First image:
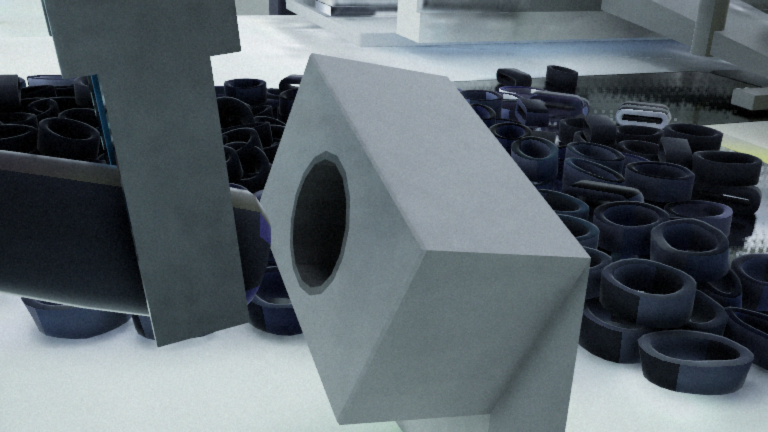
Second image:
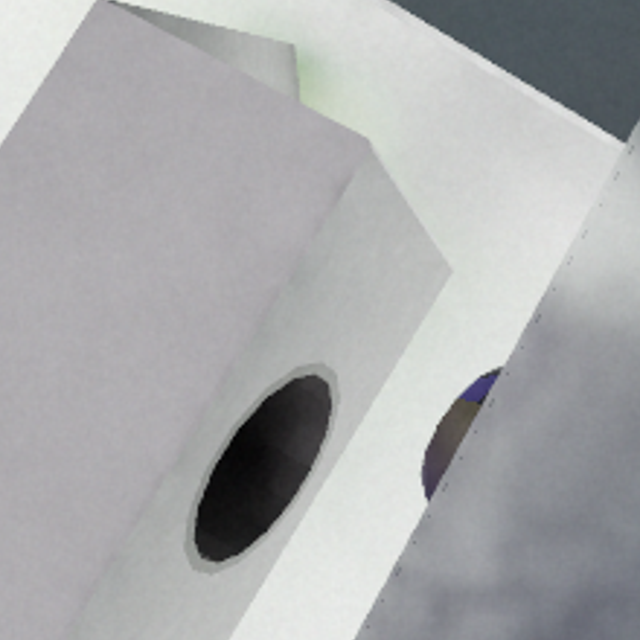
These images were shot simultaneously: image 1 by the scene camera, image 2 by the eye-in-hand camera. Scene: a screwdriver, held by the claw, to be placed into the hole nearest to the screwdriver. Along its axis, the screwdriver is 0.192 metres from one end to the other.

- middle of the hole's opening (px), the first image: (317, 223)
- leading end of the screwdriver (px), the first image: (250, 259)
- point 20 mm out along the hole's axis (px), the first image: (236, 218)
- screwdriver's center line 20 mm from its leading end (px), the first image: (155, 243)
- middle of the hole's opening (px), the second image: (266, 469)
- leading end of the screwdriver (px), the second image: (468, 431)
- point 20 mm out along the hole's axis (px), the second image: (391, 545)
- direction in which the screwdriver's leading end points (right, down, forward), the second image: [-0.80, -0.48, 0.35]
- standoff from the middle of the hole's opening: 21.8 mm
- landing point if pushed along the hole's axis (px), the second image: (328, 350)
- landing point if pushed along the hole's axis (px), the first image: (345, 262)
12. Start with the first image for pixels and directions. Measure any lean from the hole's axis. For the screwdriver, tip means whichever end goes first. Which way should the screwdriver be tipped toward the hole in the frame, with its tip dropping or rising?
rising
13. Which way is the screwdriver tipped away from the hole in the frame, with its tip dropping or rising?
dropping
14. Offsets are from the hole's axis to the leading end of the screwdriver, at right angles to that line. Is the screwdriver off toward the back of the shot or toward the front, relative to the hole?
Toward the front
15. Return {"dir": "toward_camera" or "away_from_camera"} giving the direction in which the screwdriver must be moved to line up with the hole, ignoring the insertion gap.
{"dir": "away_from_camera"}
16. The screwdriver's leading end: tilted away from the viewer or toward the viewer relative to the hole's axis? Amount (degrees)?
2° away
